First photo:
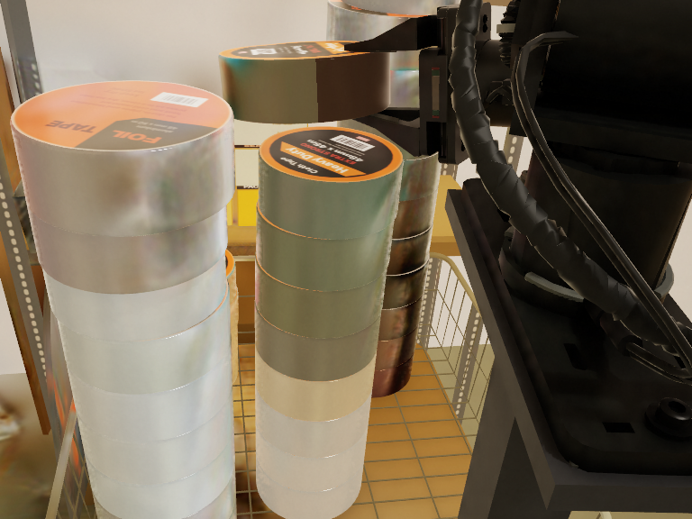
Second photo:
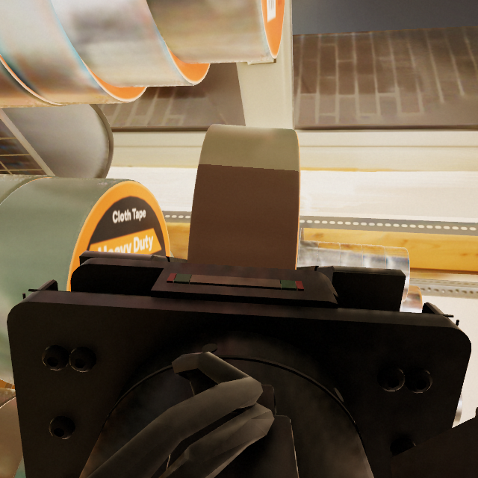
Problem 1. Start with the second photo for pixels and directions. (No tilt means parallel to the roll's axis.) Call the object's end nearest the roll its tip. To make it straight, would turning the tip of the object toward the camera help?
No

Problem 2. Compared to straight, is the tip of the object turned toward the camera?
Yes

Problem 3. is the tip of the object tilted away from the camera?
no

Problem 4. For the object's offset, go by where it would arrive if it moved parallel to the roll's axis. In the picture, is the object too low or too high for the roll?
It's too high in the picture.

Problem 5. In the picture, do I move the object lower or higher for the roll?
Move it lower in the picture.

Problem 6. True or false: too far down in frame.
False
